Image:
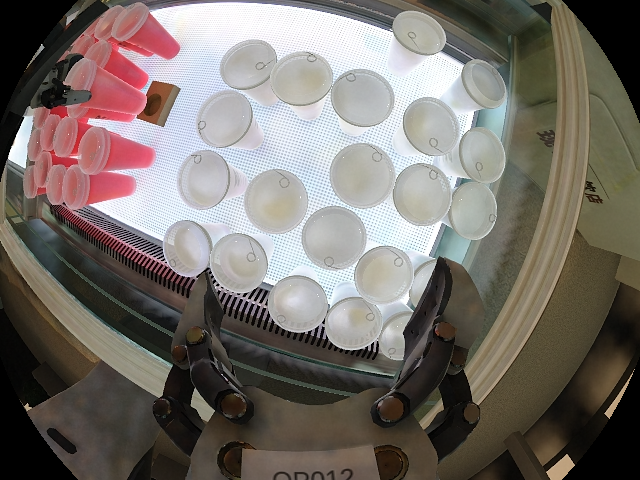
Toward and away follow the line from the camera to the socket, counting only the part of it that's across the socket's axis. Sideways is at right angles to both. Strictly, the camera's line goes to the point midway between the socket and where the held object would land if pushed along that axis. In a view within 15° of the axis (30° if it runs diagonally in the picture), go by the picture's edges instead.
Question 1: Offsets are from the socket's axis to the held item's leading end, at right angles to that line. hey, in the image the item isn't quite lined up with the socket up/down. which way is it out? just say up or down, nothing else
down
